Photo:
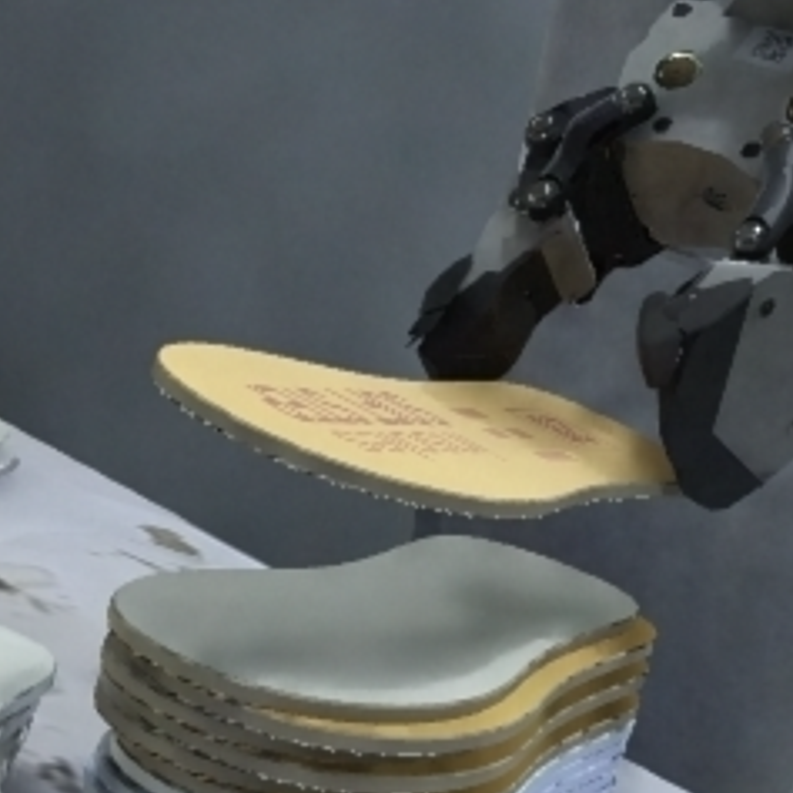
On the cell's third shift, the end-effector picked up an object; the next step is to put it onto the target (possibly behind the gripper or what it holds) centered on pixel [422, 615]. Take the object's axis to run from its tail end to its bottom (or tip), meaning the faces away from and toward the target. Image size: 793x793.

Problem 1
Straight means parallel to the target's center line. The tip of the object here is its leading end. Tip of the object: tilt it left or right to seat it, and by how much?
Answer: Right by 5.6°

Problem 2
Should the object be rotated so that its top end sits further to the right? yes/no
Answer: no

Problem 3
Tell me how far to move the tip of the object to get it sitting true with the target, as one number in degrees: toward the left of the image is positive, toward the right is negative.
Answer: -5.6°
